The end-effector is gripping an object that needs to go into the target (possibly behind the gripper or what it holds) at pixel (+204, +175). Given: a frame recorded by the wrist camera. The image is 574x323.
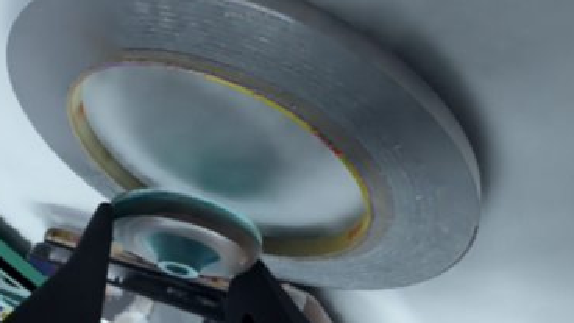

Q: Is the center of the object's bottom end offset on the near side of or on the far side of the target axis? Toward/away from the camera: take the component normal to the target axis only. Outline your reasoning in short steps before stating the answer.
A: Leading end at (185, 219), target at (204, 175)
Gap along the axis ≈ 5.9 mm
Pushed straight in, it lands at (193, 201)
Its miss has a component of 28.0 px to the far side
Scale that way ≈ 1.57 px/mm
Offset = 28.0 / 1.57 = 17.8 mm
So: Far side
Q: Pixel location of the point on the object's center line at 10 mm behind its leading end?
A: (177, 255)
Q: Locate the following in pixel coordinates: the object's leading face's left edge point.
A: (114, 199)
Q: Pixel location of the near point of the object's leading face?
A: (198, 190)
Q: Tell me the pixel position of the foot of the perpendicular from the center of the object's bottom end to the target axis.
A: (195, 194)
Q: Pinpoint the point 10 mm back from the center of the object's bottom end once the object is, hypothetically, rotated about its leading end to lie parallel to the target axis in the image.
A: (170, 252)
